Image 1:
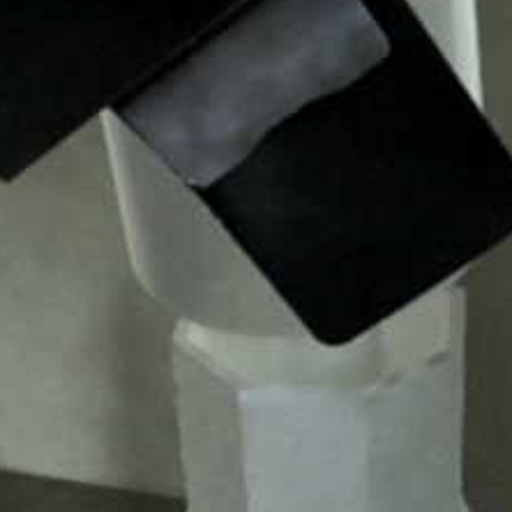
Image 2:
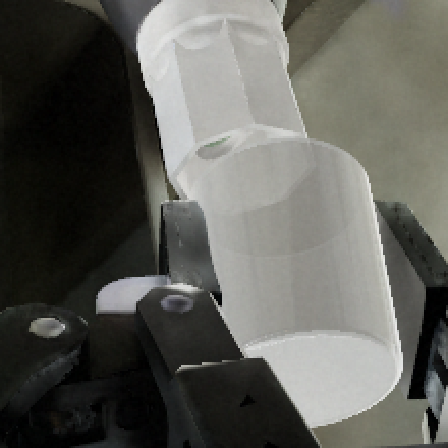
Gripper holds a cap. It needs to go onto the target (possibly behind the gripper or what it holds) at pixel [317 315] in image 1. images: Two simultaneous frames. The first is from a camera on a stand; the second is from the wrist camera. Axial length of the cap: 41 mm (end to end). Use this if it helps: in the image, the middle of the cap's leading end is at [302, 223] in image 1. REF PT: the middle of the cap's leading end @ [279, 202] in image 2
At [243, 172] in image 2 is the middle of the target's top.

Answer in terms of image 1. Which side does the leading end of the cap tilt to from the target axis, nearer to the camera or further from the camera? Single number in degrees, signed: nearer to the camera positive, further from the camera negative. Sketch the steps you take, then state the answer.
Leading end at [302, 223]
10 mm back along its center line: [290, 141]
If it were straight, that would be at [298, 133]
The difference has a component of 5.8 px nearer to the camera
At about 4.07 px/mm, that's 5.8 / 4.07 = 1.4 mm
Its tail end leans asin(1.4 / 10) = 8° that way, so its leading end points further from the camera
Final answer: -8
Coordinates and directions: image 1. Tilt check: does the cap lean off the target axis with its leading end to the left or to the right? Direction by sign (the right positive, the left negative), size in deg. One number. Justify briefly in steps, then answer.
Leading end at [302, 223]
10 mm back along its center line: [290, 141]
If it were straight, that would be at [298, 133]
The difference has a component of 8.1 px to the left
At about 10.44 px/mm, that's 8.1 / 10.44 = 0.8 mm
Its tail end leans asin(0.8 / 10) = 5° that way, so its leading end points to the right
Final answer: 5
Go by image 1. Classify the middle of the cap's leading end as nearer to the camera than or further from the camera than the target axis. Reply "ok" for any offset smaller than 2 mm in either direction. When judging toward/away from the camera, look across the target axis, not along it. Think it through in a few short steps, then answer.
Image 1: leading end at [302, 223], target at [317, 315]
Image 2: leading end at [279, 202], target at [243, 172]
Let g be the gap along the axis, d the offset away from image 1's camera, and s the offset to the right in image 1
s ≈ -1.1 mm
In image 1 it looks 9.6 mm out along the axis: 0.85 g + 0.52 d = 9.6
In image 2 it looks 5.4 mm across the axis (right is positive): 0.86 d - 0.51 s = 5.4
Solving: g = 7.9 mm, d = 5.6 mm
Final answer: further
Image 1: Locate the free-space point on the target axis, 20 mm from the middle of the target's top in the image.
[310, 135]
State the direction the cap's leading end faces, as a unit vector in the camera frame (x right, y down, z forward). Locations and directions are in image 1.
[0.26, 0.78, 0.57]
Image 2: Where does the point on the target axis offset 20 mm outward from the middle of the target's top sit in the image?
[264, 258]
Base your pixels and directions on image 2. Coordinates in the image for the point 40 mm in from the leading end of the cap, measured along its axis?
[306, 381]
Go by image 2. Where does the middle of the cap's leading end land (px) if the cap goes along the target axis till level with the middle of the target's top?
[270, 171]
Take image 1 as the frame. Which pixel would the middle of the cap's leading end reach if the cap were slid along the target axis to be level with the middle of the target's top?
[305, 288]
